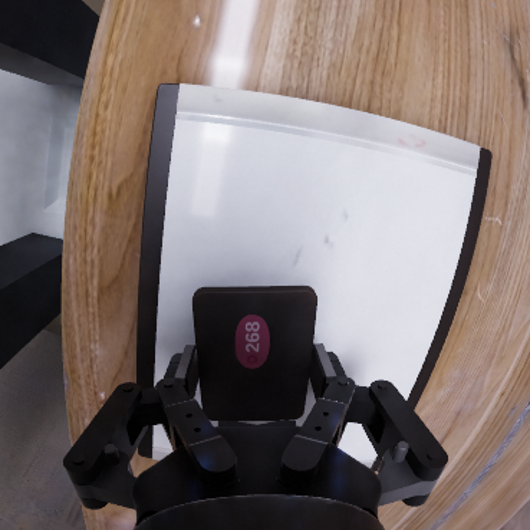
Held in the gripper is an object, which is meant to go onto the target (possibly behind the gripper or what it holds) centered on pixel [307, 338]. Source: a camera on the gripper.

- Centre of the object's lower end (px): (254, 359)
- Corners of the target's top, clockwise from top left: (157, 81), (493, 150), (379, 471), (137, 456)
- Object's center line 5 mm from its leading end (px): (254, 364)
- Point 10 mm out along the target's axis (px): (310, 346)
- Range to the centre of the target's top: 21.6 cm
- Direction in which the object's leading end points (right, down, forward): [0.05, -0.28, 0.96]
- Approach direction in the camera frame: [0.05, -0.22, 0.97]
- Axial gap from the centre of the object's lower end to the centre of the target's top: 16 mm
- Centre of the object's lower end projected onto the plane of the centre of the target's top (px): (253, 345)

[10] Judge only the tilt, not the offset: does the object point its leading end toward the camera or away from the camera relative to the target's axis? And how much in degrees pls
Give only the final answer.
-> 4° toward

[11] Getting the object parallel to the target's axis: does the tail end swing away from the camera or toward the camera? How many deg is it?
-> 4° toward

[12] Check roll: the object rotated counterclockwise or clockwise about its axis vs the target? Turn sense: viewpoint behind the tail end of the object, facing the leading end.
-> Counterclockwise

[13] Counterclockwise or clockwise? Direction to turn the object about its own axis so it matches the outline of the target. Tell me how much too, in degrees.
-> 9° clockwise
